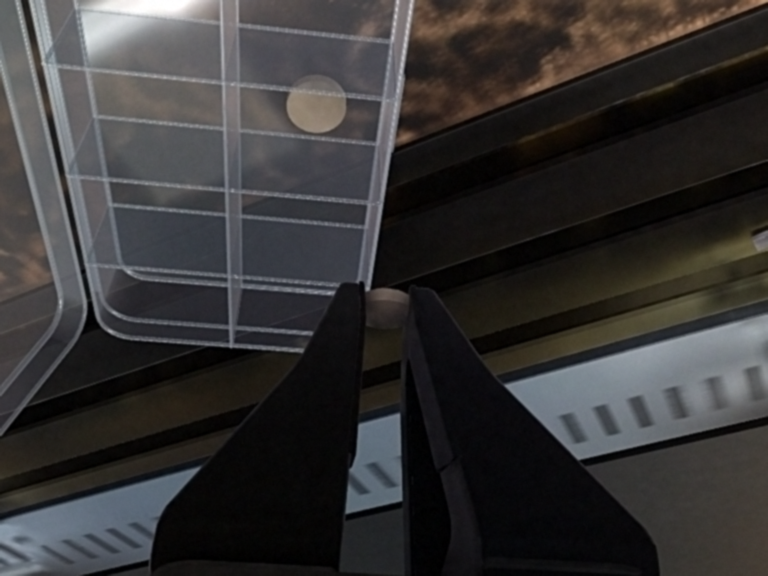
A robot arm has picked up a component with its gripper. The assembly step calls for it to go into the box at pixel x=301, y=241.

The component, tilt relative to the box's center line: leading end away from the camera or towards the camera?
towards
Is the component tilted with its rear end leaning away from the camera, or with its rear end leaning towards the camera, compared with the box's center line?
away
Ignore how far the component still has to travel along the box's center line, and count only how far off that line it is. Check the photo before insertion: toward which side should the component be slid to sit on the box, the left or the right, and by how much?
The left, 17 mm
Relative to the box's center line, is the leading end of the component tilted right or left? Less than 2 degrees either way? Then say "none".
none
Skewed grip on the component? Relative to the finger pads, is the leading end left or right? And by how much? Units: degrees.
1 degree left
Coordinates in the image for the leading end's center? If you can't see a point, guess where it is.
[384, 298]
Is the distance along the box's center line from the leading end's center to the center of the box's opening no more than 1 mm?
no
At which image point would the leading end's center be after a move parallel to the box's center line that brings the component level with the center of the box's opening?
[384, 242]
